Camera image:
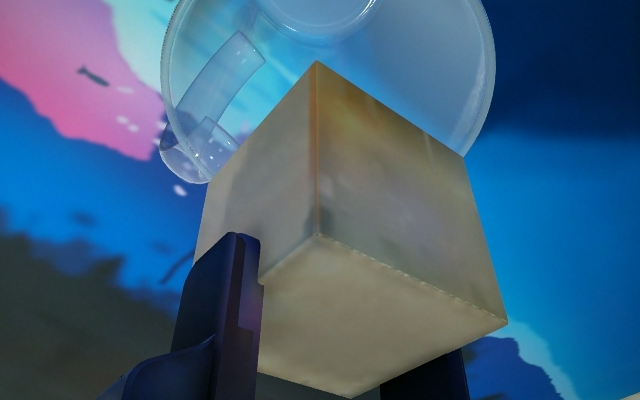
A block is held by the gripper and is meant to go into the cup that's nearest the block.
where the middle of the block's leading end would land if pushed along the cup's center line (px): (331, 148)
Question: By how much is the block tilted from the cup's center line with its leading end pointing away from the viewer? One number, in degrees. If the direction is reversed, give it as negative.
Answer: -8
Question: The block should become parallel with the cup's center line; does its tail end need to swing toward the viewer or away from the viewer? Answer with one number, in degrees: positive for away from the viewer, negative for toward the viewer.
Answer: -8
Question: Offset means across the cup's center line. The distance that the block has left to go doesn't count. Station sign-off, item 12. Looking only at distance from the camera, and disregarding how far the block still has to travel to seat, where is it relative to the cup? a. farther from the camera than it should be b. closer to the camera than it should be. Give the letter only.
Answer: a
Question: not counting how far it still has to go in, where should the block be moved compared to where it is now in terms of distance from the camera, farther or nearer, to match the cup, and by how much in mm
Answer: nearer, 15.0 mm
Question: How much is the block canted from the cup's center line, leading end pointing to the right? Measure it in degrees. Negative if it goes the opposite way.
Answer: 1
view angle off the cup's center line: 29°
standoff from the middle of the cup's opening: 10.5 mm
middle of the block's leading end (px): (332, 169)
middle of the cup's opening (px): (328, 102)
